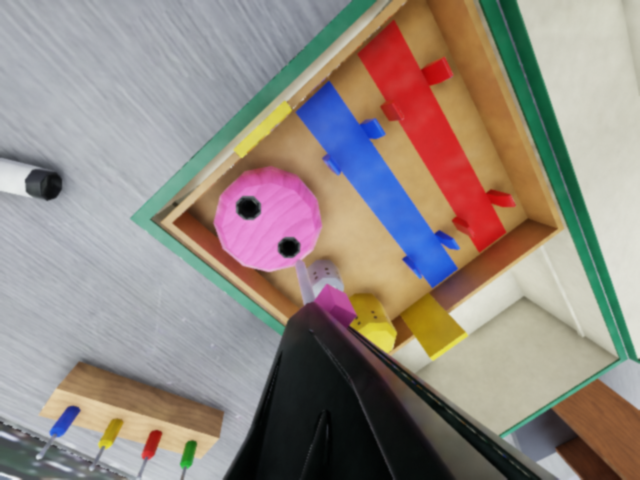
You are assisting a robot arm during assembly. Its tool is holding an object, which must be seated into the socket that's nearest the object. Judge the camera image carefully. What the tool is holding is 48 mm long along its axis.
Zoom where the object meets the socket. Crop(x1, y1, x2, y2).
crop(250, 220, 350, 320)
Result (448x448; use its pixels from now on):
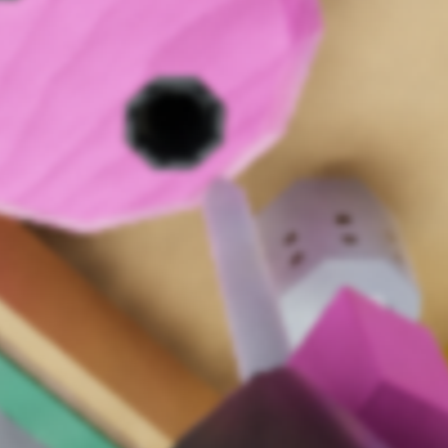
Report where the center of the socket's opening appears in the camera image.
(175, 123)
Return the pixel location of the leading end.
(219, 183)
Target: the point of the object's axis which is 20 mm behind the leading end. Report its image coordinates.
(248, 293)
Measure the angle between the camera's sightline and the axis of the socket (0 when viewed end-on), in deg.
24
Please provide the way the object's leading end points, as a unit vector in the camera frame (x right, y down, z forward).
[-0.19, -0.35, 0.92]
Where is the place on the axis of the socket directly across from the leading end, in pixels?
(179, 160)
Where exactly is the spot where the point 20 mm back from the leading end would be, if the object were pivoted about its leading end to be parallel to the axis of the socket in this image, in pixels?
(241, 299)
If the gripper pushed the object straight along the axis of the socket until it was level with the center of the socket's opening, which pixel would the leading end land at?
(212, 145)
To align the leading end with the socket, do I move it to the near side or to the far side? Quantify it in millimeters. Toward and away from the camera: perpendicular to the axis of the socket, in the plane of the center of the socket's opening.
3.0 mm to the near side
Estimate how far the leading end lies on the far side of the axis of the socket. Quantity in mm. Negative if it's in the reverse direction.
3.0
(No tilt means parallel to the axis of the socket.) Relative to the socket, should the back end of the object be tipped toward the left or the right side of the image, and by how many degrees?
Toward the left side, 2 degrees
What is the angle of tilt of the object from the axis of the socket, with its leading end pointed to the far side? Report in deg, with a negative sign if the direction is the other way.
1
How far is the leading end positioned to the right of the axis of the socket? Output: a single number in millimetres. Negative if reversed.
3.2
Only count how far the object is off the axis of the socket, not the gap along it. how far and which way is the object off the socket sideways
3.2 mm right
